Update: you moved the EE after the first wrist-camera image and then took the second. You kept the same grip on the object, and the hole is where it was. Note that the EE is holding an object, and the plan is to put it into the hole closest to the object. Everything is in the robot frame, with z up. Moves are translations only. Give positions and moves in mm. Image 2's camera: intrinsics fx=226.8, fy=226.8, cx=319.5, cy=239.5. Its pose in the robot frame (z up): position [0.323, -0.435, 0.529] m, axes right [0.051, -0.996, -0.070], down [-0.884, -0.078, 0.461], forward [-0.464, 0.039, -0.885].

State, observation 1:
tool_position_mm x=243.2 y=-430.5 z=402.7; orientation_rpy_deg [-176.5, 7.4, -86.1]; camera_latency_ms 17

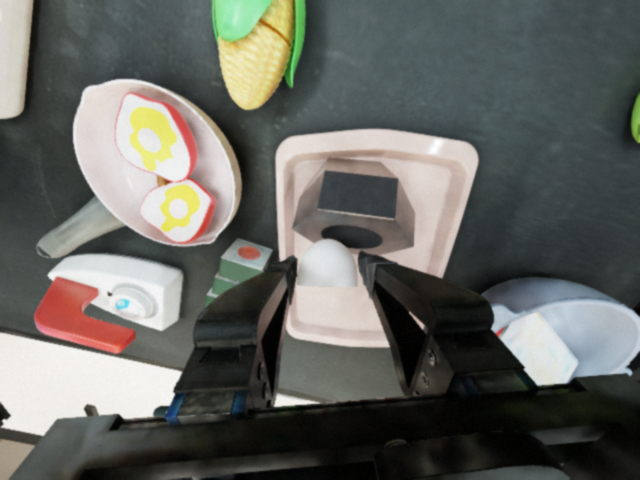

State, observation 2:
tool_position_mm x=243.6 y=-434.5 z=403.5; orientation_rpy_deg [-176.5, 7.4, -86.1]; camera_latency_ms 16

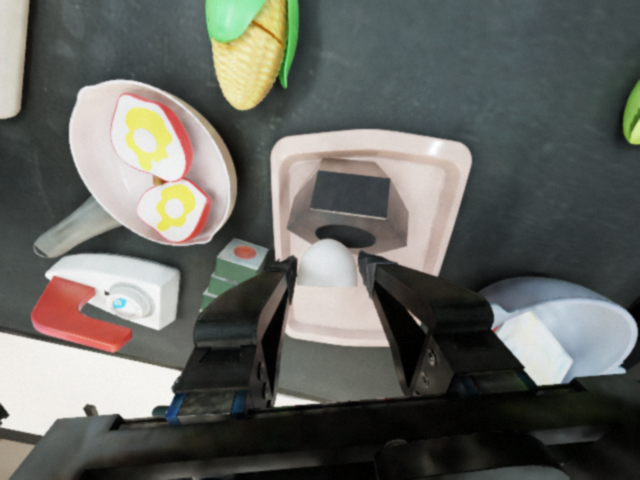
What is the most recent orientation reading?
[-176.5, 7.4, -86.1]
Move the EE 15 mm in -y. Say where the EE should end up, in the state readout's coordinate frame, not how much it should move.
x=243.6 y=-449.5 z=403.5
